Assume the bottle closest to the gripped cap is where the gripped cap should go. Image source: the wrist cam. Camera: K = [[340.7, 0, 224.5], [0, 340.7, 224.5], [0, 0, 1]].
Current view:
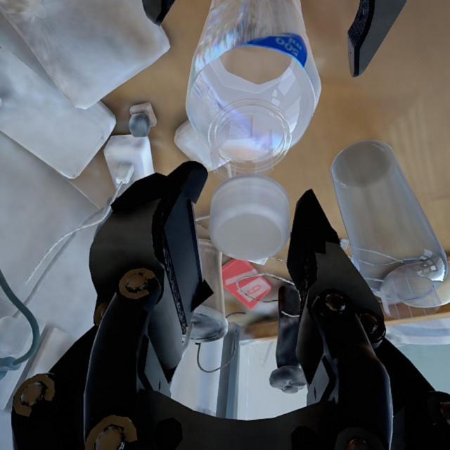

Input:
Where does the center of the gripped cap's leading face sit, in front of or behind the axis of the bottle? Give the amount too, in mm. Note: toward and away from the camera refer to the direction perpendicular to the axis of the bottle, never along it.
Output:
behind, 14.4 mm
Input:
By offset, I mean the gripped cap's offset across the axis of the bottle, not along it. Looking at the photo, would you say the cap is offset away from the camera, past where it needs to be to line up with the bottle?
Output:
Yes
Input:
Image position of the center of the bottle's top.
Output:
(241, 162)
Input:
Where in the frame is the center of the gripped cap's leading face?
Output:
(249, 203)
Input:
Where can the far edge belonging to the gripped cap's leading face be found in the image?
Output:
(248, 230)
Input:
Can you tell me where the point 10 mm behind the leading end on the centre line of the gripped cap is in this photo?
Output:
(249, 222)
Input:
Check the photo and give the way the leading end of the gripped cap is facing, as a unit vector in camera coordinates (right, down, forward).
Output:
[0.07, -0.72, 0.69]
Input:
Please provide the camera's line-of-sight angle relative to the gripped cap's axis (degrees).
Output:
43°
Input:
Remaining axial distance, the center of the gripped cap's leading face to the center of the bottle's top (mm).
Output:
6.7 mm
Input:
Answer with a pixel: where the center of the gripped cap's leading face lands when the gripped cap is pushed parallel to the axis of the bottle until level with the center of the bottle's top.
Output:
(250, 192)
